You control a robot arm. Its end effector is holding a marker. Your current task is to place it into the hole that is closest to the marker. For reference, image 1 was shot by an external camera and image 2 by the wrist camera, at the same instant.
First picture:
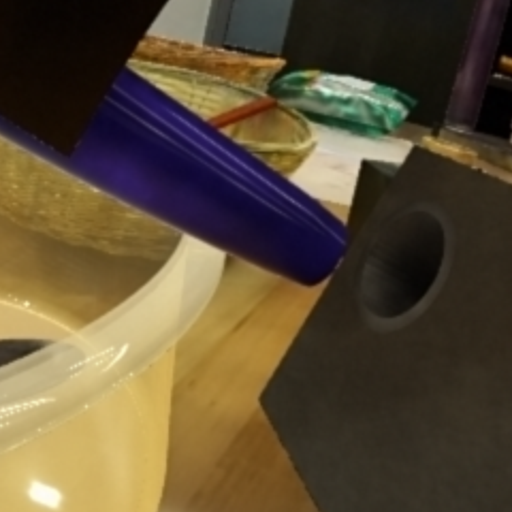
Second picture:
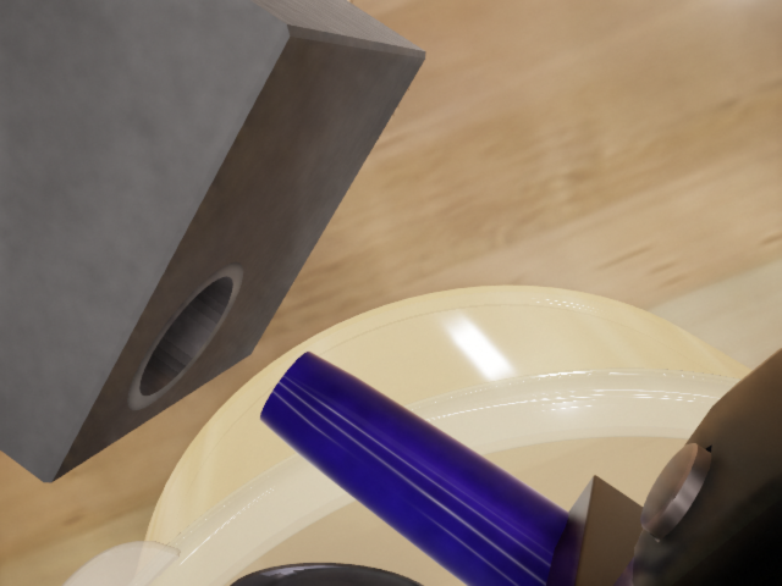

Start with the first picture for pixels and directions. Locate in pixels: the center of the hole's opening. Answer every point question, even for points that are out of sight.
(400, 263)
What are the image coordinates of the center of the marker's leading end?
(321, 252)
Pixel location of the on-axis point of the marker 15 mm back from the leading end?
(222, 195)
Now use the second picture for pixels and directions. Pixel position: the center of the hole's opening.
(188, 336)
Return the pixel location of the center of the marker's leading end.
(285, 386)
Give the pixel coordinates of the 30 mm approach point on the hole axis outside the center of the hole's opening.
(413, 496)
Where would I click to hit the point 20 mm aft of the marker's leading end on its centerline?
(433, 490)
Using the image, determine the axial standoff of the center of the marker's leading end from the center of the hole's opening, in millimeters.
11.5
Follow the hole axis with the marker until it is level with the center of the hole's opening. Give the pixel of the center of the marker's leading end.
(203, 327)
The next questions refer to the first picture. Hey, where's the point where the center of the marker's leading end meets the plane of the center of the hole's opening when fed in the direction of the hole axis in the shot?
(386, 286)
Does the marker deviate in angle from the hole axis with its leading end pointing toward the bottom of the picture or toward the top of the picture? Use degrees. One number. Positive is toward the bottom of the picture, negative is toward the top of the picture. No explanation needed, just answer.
2
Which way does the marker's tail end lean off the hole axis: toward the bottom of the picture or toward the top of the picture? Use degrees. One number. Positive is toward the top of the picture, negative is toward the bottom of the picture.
2
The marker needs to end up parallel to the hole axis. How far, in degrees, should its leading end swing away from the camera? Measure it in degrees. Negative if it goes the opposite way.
-2
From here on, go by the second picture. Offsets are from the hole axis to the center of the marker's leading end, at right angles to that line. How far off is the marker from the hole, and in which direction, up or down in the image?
1.7 mm up
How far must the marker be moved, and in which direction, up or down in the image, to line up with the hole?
1.7 mm down
